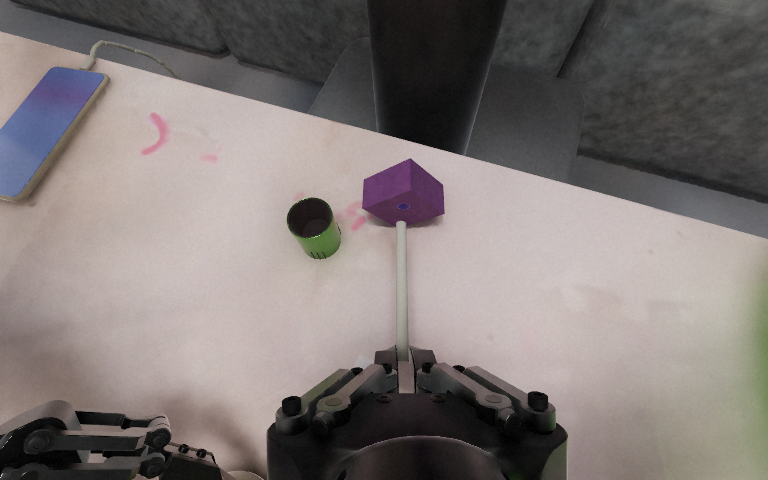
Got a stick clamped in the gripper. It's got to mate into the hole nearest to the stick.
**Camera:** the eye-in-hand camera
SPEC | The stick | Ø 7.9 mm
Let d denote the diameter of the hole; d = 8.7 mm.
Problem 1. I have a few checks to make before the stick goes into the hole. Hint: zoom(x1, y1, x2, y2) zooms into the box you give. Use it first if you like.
zoom(350, 170, 450, 270)
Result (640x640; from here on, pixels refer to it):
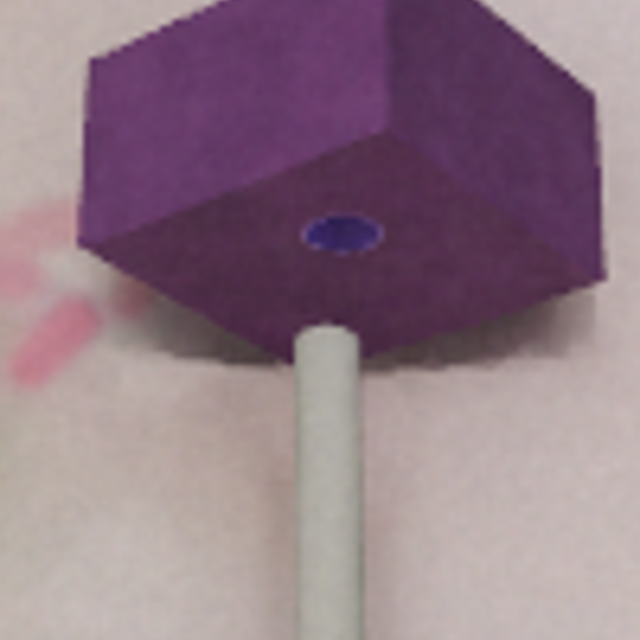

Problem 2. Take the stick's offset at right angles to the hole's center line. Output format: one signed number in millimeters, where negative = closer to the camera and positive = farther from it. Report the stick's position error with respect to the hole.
3.2

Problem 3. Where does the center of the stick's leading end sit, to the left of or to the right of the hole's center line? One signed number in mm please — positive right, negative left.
-1.9

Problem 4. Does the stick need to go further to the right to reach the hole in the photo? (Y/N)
Y

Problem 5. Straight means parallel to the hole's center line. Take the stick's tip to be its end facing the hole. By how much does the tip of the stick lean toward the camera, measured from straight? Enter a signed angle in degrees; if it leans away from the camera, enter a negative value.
-9°

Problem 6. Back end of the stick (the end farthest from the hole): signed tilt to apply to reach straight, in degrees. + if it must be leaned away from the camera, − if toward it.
9°

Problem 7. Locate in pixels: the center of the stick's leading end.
(327, 341)

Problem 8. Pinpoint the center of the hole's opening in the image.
(343, 234)

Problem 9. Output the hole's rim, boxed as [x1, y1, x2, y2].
[306, 216, 379, 251]

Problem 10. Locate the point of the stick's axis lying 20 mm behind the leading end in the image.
(328, 483)

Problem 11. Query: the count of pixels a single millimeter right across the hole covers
8.3

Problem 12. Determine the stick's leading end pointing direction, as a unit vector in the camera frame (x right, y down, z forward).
[0.02, -0.84, 0.54]

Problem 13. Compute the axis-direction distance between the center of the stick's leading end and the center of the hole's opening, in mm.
12.9

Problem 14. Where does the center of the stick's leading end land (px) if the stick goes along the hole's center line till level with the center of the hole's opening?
(327, 246)

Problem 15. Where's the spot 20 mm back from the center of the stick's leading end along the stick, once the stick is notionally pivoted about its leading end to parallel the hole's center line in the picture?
(326, 496)
